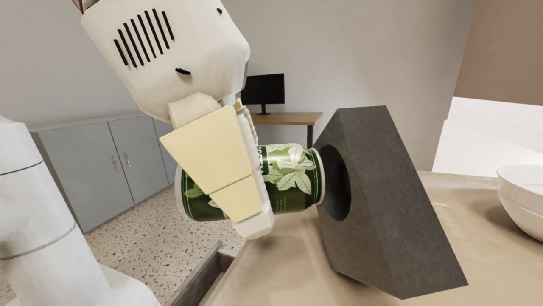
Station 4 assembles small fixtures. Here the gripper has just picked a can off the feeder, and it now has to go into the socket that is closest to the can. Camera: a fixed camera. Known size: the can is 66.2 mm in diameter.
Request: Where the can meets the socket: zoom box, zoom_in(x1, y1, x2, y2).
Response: zoom_in(140, 30, 390, 280)
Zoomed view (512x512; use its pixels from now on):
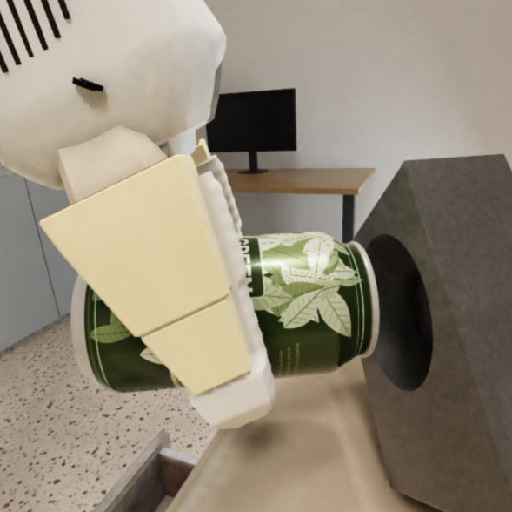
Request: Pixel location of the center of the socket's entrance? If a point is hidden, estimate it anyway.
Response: x=389, y=310
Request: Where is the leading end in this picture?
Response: x=358, y=298
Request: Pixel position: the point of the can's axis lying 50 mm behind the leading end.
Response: x=254, y=306
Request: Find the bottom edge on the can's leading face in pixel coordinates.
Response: x=365, y=356
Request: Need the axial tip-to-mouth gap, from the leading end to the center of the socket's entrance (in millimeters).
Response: 9.5 mm
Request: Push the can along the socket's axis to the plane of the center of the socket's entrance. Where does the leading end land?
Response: x=377, y=296
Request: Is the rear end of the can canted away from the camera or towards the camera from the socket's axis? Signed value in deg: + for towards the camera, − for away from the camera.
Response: -2.6
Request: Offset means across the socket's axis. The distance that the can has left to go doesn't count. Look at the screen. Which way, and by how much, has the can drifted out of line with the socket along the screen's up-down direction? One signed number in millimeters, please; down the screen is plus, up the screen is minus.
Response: -7.2 mm
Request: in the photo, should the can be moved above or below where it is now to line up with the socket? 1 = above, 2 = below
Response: 2
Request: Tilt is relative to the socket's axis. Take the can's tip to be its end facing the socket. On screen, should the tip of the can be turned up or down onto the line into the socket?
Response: up
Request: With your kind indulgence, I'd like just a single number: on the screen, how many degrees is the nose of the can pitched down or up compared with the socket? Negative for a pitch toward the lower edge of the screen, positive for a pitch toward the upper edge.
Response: -2.2°
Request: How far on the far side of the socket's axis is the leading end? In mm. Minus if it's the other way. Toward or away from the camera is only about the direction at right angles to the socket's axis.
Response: +10.8
